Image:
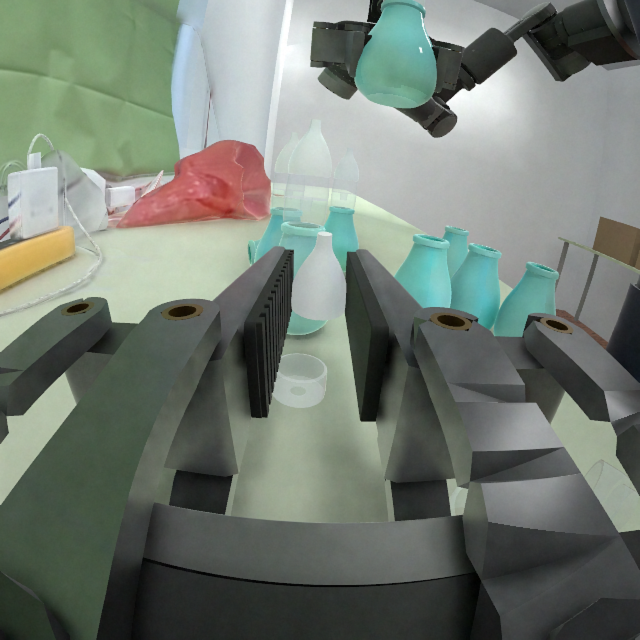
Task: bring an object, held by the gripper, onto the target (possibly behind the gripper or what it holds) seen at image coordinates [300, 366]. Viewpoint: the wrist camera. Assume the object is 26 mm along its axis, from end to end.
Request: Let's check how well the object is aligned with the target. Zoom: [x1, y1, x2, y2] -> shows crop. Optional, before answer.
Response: [160, 170, 390, 400]
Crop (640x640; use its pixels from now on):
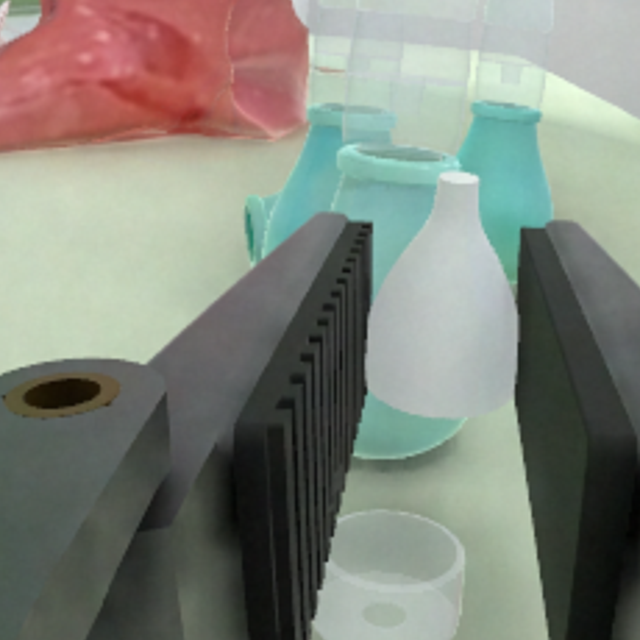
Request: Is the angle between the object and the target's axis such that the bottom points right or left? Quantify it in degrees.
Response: right, 1 degree
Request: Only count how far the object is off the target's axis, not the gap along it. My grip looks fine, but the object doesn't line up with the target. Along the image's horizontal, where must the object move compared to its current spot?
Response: To the left of it.
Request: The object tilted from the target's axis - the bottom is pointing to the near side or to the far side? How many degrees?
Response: far side, 7 degrees
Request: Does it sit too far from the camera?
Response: Yes.
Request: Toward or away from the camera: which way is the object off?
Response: Away from the camera
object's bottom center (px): (439, 377)
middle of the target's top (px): (391, 546)
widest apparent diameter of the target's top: 150 px
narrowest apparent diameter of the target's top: 82 px
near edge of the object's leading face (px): (436, 419)
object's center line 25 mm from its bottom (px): (458, 186)
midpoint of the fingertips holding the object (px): (443, 306)
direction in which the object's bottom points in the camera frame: [-0.09, 0.84, 0.53]
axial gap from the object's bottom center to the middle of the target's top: 20.8 mm
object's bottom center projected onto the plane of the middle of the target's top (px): (422, 519)
